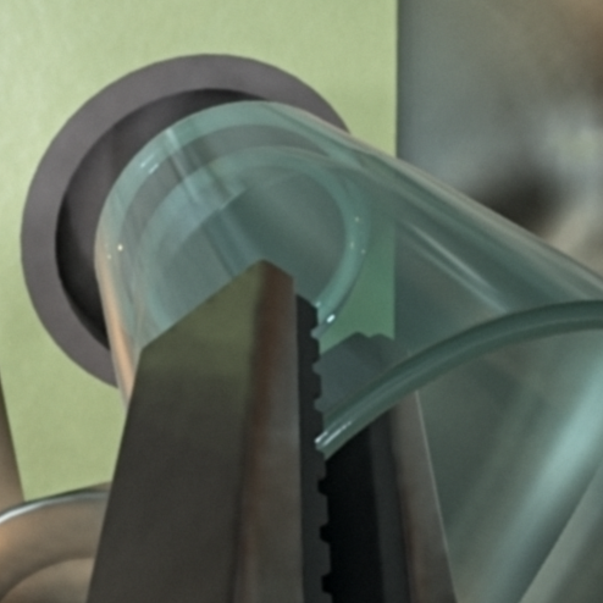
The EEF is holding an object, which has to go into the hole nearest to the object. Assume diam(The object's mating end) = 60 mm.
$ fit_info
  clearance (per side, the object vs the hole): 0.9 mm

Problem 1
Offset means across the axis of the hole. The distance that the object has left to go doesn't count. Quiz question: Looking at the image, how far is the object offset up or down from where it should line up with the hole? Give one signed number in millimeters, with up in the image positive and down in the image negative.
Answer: +1.4 mm

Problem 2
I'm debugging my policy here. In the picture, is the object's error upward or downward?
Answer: Upward

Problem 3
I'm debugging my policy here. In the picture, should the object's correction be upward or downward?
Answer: Downward

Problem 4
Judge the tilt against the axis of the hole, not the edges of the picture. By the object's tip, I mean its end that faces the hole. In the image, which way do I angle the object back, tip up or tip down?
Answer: Tip down

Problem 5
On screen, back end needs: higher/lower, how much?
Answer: Higher, 8°

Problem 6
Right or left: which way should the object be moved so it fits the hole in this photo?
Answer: left
